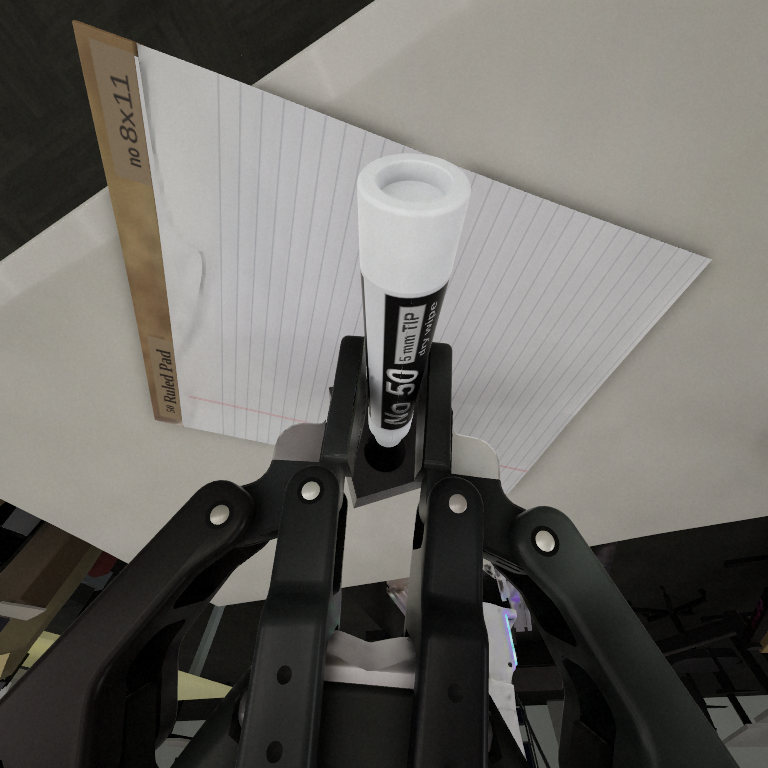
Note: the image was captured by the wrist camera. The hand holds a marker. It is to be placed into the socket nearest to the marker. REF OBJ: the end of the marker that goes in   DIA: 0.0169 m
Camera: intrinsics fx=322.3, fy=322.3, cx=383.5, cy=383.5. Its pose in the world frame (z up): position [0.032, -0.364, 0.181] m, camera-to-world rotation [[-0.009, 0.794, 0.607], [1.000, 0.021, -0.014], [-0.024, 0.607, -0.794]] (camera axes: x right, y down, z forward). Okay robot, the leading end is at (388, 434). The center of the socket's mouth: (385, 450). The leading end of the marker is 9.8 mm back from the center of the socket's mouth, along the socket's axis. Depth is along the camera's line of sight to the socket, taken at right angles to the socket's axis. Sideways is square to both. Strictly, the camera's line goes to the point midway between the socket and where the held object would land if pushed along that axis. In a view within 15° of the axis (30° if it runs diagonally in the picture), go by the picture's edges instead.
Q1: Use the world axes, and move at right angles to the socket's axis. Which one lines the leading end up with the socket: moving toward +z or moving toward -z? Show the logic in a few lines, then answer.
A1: Move to the right ≈ 1.6 mm, along [0.26, 0.92, 0.28]
Move further from the camera ≈ -4.5 mm, along [-0.36, 0.36, -0.86]
z: 1.6 × 0.28 + -4.5 × -0.86 = 4.3 mm
So: +z
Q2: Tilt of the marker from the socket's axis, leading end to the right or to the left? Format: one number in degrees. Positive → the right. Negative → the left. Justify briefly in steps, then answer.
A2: Leading end at (388, 434)
50 mm back along its center line: (394, 370)
If it were straight, that would be at (409, 382)
The difference has a component of 18.4 px to the left
At about 3.33 px/mm, that's 18.4 / 3.33 = 5.5 mm
Its tail end leans asin(5.5 / 50) = 6° that way, so its leading end points to the right
So: +6
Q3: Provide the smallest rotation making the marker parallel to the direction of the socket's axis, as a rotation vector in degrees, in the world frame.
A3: [-2, 4, -5]
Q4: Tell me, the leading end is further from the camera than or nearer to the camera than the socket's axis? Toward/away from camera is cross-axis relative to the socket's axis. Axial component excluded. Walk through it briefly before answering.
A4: Leading end at (388, 434), socket at (385, 450)
Gap along the axis ≈ 9.8 mm
Pushed straight in, it lands at (385, 440)
Its miss has a component of 9.5 px further from the camera
Scale that way ≈ 2.11 px/mm
Offset = 9.5 / 2.11 = 4.5 mm
So: Further
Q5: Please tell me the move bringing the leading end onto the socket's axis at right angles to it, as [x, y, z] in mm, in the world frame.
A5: [2.1, -0.2, 4.3]
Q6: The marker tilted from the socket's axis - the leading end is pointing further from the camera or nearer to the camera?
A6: Nearer
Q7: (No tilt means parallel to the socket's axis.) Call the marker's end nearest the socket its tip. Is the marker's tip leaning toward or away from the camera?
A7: It's leaning toward the camera.
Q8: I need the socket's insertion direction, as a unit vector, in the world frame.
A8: [0.89, -0.12, -0.43]
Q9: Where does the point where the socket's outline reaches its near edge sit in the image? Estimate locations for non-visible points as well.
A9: (376, 470)
